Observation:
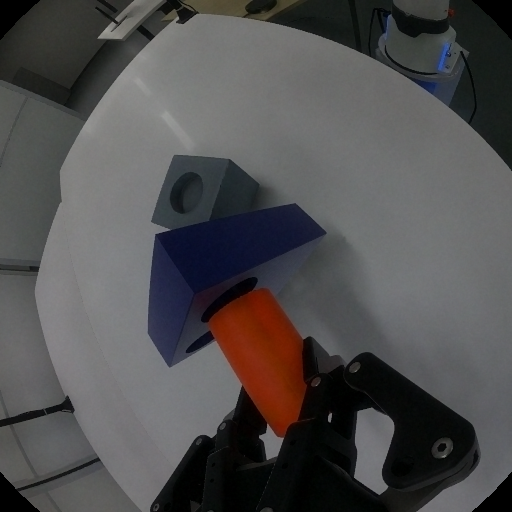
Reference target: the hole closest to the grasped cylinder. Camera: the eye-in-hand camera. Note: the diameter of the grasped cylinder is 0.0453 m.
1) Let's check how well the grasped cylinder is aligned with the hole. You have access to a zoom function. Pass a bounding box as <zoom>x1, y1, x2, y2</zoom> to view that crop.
<zoom>100, 200, 340, 440</zoom>
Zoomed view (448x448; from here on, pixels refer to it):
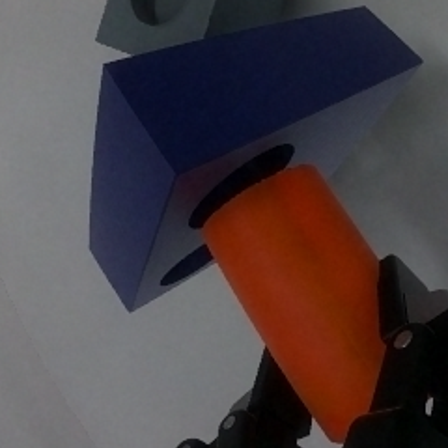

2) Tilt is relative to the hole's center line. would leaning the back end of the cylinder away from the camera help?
yes

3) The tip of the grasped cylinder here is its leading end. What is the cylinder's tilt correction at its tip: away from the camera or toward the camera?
The tip needs 3° toward the camera.

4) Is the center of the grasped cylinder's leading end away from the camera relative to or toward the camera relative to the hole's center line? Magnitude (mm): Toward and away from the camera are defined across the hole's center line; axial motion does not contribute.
Hard to tell from this view: somewhere between 5 mm toward and 6 mm away. A closer look or another angle would help.

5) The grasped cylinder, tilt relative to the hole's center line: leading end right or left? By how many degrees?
8° right

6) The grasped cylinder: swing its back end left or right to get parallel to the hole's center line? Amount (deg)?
8° right
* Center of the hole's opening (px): (243, 188)
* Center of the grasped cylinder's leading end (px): (260, 202)
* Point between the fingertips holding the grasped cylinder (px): (346, 310)
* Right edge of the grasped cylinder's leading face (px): (316, 168)
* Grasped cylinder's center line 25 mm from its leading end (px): (298, 265)
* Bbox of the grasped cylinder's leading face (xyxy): [200, 163, 316, 237]
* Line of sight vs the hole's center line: 75°
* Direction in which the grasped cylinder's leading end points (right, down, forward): [-0.52, -0.76, 0.40]

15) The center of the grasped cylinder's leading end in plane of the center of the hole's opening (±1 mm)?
No
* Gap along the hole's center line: 8 mm
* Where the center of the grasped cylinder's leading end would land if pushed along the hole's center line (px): (245, 184)
